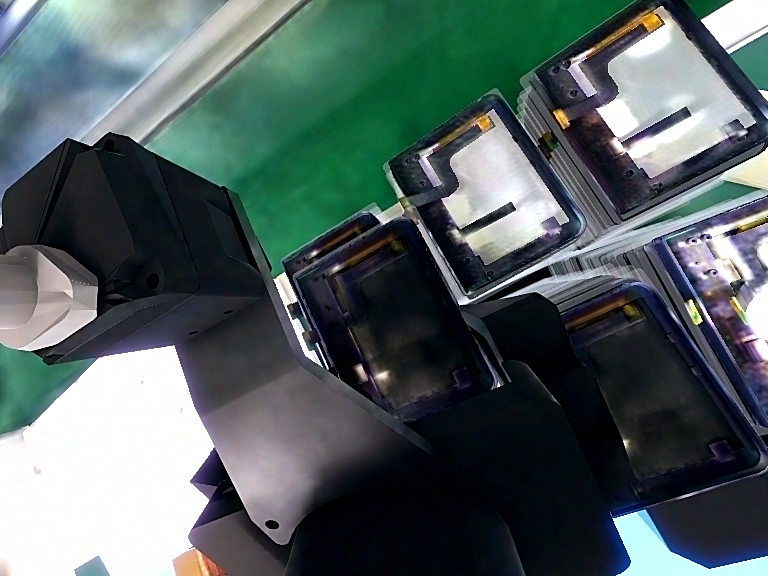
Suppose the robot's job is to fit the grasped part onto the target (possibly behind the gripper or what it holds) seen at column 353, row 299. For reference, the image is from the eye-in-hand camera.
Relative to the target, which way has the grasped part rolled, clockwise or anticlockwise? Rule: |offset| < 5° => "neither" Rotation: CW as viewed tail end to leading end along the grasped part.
neither

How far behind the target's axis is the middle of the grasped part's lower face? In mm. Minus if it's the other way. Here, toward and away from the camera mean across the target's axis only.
-32

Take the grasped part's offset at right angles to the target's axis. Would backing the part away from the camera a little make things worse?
No

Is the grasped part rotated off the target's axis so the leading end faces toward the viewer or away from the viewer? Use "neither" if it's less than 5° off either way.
neither

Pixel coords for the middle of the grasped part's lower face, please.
[390, 327]

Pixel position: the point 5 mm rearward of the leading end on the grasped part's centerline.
[389, 328]

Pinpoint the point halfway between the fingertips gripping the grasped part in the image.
[398, 346]

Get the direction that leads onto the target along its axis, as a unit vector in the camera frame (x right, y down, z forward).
[0.25, 0.03, 0.97]

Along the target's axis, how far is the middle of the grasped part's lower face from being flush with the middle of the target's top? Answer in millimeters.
26 mm

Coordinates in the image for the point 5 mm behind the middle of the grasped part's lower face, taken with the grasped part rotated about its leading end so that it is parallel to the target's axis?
[389, 327]

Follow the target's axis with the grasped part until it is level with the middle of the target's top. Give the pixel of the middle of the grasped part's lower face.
[398, 323]
